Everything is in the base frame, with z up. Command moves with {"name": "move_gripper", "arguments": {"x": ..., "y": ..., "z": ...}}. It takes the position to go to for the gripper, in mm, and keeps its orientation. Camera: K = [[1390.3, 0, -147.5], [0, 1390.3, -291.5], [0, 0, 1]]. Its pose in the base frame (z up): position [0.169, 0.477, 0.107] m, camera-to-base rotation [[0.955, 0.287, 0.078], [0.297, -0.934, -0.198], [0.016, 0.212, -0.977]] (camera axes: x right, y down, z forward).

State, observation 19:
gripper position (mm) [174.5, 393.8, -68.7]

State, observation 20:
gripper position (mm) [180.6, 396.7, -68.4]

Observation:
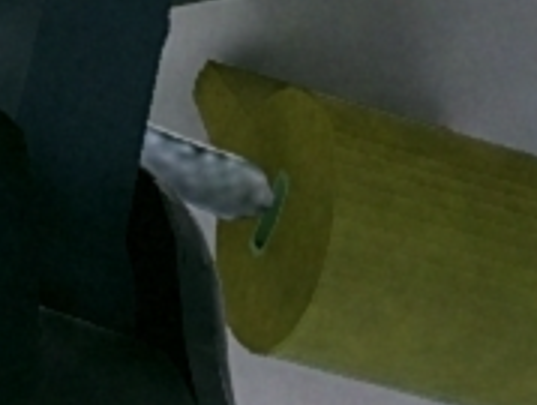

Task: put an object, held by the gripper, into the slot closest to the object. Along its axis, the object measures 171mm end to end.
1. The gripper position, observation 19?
[174.5, 393.8, -68.7]

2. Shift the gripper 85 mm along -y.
{"name": "move_gripper", "arguments": {"x": 180.6, "y": 311.7, "z": -68.4}}

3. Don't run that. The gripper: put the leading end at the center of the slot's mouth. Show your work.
Now at [180.6, 396.7, -68.4]
Move by [2.3, -3.0, -2.5]
x: 180.6 + 2.3 = 182.9
y: 396.7 - 3.0 = 393.7
z: -68.4 - 2.5 = -70.9
Answer: {"name": "move_gripper", "arguments": {"x": 182.9, "y": 393.7, "z": -70.9}}
